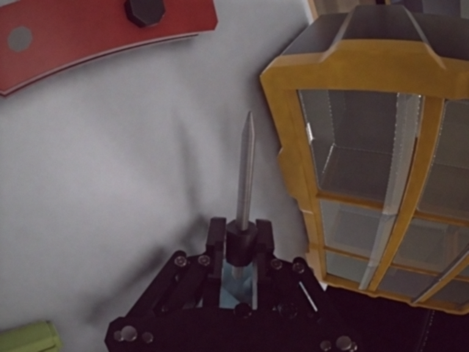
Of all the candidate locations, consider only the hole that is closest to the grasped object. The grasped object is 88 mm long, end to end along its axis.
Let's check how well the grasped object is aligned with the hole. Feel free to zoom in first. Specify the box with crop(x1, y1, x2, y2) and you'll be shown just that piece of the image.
crop(150, 140, 310, 300)
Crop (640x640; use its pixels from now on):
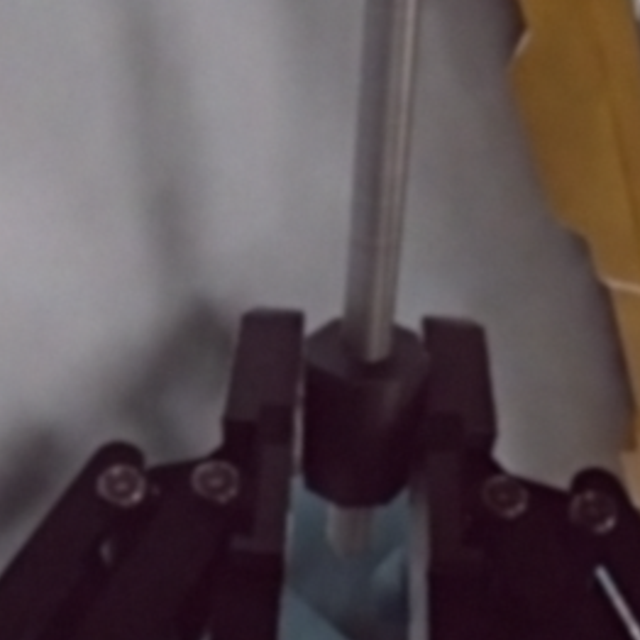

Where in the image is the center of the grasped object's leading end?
[348, 551]

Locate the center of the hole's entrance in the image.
[435, 584]

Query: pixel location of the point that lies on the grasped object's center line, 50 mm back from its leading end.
[375, 233]

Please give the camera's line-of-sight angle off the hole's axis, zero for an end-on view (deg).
42 degrees

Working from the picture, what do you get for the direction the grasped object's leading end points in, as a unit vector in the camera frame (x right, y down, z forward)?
[-0.05, 0.93, 0.37]

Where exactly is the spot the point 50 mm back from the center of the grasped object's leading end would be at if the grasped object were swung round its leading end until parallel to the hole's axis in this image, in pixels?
[313, 231]

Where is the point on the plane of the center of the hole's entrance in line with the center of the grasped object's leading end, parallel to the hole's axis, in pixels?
[351, 573]

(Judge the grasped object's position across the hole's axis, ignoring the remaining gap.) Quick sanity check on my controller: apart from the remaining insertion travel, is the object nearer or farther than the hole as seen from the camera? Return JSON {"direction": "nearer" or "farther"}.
{"direction": "farther"}

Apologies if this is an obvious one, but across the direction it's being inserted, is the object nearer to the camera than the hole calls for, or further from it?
further

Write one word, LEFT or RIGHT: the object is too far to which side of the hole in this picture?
LEFT

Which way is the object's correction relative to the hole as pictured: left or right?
Right

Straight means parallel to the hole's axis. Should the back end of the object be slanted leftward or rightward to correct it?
It should be slanted leftward.

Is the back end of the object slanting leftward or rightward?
It slants rightward.

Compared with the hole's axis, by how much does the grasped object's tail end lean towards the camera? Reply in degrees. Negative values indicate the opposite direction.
1

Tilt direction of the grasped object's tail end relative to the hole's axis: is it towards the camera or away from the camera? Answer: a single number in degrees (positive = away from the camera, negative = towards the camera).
-1
